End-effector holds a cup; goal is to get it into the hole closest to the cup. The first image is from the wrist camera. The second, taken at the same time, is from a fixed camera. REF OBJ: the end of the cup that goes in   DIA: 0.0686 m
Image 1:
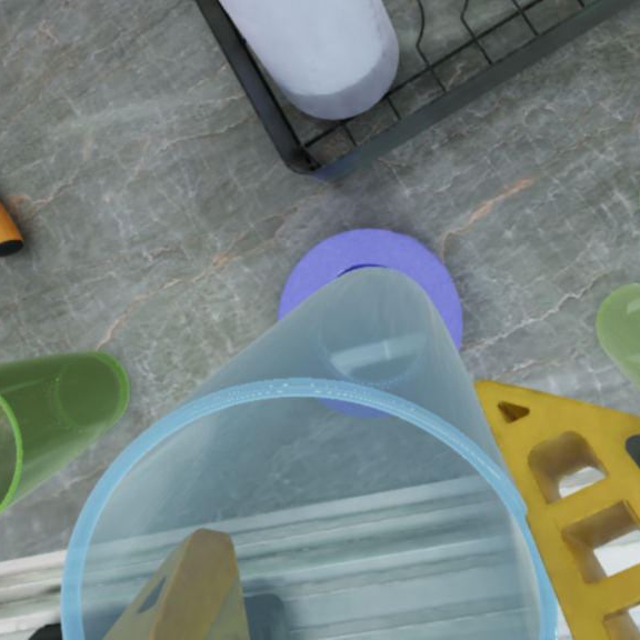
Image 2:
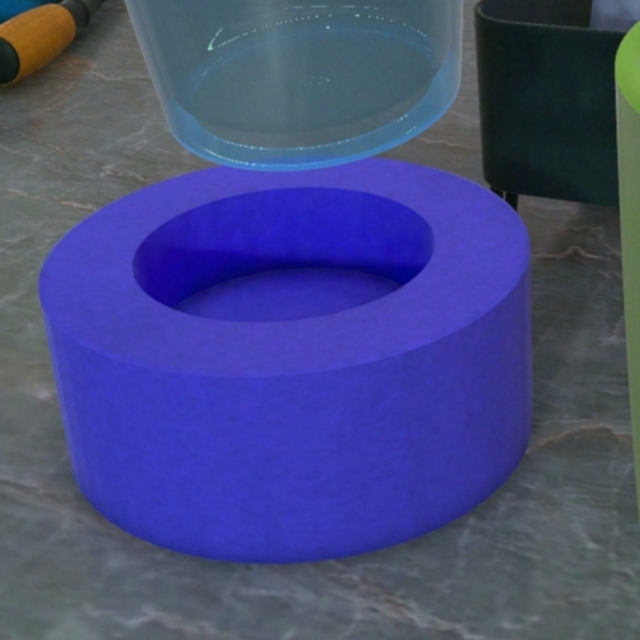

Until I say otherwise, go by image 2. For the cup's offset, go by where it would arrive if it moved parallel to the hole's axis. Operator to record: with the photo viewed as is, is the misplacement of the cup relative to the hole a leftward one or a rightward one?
Rightward
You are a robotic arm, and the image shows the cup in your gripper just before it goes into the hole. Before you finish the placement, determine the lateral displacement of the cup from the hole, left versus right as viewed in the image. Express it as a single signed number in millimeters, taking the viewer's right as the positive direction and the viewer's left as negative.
+10 mm
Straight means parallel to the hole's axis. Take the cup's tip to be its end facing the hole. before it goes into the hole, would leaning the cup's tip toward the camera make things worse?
no
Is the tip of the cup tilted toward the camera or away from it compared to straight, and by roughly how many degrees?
Away from the camera, 7°
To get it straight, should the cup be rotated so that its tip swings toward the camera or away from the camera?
Toward the camera
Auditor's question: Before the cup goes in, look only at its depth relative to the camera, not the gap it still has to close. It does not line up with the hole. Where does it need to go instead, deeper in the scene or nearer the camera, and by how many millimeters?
Deeper in the scene, 6 mm
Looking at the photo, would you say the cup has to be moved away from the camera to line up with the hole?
Yes
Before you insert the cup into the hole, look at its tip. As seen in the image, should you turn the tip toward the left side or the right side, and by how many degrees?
The left side, 4 degrees
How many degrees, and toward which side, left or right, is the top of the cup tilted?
4 degrees, left
